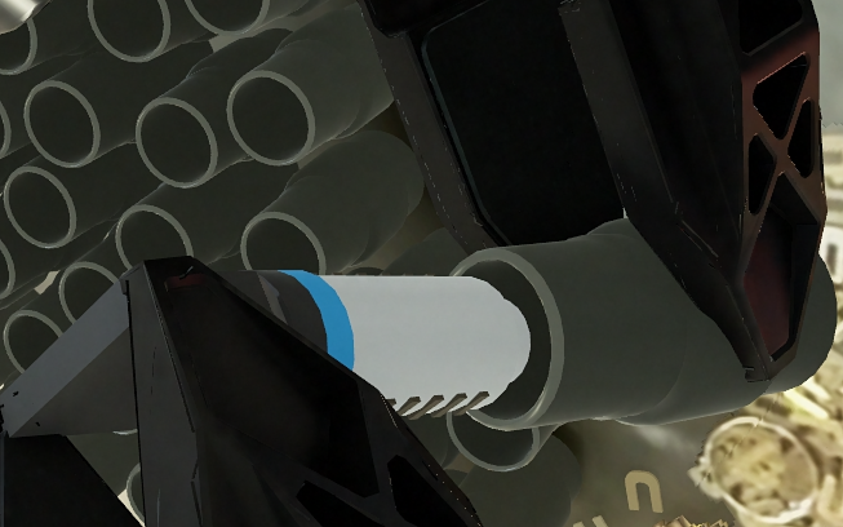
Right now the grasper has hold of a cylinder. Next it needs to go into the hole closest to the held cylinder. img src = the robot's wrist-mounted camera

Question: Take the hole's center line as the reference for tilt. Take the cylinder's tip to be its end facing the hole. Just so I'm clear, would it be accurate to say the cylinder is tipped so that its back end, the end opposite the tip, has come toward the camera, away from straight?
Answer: Yes
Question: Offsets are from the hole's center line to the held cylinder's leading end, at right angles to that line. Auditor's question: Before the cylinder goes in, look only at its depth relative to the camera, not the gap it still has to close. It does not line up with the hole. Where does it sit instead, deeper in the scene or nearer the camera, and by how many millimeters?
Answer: Nearer the camera, 2.6 mm
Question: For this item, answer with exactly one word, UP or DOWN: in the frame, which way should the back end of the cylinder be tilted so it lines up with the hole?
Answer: DOWN
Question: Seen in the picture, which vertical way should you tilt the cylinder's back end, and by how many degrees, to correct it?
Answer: Down, 3°
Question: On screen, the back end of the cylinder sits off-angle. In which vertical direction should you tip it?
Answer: Down
